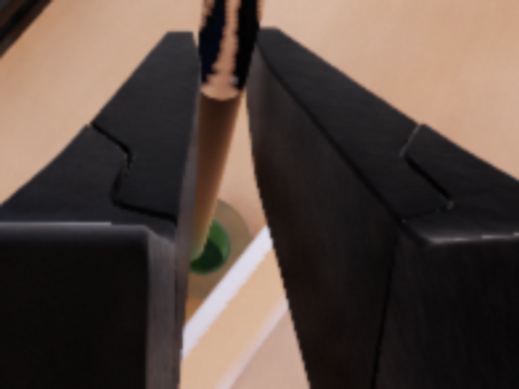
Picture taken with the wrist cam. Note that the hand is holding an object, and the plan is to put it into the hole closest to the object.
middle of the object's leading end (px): (188, 247)

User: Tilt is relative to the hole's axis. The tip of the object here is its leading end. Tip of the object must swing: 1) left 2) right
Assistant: 2

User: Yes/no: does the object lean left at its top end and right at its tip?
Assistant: no

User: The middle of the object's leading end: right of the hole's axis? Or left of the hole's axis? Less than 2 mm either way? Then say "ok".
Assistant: left

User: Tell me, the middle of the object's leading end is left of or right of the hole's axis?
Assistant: left

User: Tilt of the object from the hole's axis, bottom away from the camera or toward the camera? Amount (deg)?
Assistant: away, 6°

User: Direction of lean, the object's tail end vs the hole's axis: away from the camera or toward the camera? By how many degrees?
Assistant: toward, 6°
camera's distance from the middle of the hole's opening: 19.5 cm
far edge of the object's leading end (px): (190, 232)

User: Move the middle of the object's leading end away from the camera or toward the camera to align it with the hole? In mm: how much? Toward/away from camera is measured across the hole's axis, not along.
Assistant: away, 1.9 mm

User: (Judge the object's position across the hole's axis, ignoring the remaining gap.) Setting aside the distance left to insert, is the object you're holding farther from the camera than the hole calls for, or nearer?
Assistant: Nearer
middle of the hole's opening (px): (200, 244)
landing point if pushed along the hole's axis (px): (188, 250)
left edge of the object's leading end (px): (174, 244)
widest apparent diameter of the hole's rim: 54 px
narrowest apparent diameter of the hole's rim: 51 px
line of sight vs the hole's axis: 22°
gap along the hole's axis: 1.8 mm
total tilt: 6°
